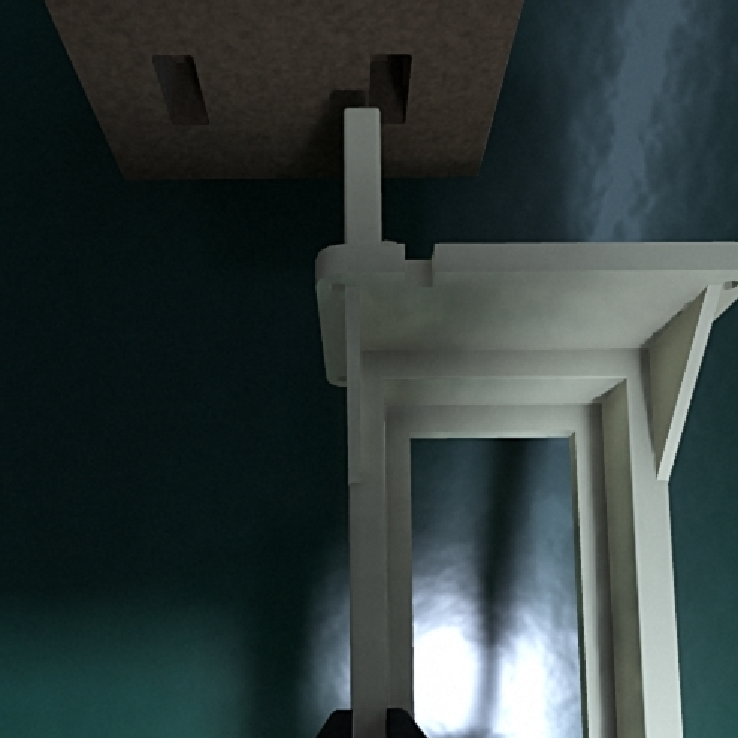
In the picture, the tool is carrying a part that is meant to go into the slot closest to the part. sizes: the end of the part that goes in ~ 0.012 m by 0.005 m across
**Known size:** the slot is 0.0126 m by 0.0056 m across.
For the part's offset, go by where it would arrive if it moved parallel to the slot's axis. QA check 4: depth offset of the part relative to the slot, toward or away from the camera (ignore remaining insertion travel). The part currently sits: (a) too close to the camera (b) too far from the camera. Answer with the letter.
b

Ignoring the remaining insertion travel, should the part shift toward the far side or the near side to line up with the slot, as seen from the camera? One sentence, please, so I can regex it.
It should shift toward the near side.

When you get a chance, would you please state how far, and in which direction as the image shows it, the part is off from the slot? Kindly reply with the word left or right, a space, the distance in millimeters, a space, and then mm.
left 4 mm

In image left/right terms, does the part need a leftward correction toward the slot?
No
